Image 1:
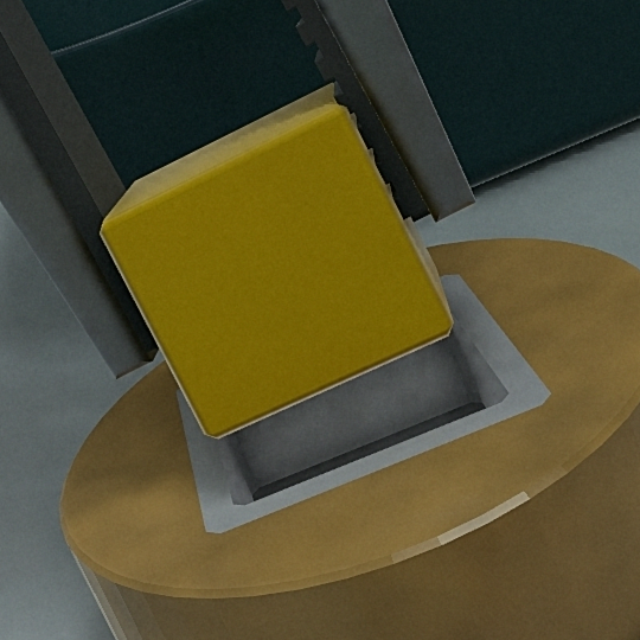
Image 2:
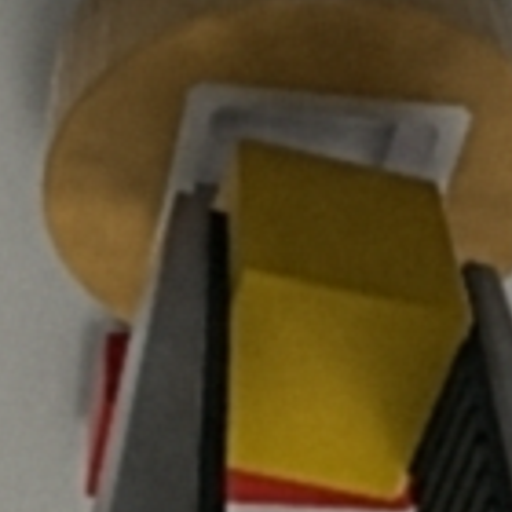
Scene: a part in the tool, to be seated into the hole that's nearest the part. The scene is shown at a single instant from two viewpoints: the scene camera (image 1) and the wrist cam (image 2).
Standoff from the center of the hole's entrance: 0.0060 m
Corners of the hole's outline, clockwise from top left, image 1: [203, 387], [436, 291], [512, 397], [234, 509]
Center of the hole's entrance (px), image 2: [305, 198]
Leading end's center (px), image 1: [330, 354]
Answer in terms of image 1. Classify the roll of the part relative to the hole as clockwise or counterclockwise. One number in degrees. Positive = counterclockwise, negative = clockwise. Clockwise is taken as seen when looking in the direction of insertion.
-6.3
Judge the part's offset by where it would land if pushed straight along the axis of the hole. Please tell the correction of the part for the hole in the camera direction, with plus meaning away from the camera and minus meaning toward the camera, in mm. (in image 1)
+2.1 mm
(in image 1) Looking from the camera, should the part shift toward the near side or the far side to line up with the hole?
Far side
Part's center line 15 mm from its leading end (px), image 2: [315, 321]
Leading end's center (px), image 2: [308, 243]
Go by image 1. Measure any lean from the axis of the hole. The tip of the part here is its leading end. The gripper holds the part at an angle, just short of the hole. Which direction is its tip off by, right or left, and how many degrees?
Right, 3.7 degrees
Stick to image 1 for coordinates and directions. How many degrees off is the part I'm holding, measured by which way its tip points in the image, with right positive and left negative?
3.7°
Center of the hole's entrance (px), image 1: [342, 392]
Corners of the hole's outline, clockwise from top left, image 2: [212, 104], [442, 125], [387, 283], [175, 267]
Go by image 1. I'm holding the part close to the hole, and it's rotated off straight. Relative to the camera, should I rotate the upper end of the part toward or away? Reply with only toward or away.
toward
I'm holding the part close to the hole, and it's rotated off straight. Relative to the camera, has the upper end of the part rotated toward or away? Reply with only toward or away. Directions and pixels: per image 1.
away
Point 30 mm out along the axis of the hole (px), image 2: [325, 392]
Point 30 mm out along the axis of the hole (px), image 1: [245, 167]
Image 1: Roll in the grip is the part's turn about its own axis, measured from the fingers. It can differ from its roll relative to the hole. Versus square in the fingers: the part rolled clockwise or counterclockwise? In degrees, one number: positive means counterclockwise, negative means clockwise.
0.1
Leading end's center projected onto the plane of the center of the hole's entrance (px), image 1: [349, 398]
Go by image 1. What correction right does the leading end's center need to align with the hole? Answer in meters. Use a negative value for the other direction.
-0.0004
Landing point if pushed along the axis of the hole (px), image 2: [304, 209]
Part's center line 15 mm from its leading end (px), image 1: [271, 239]
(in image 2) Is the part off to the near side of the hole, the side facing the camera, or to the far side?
far
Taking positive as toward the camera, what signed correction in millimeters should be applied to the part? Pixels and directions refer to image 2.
+2.2 mm
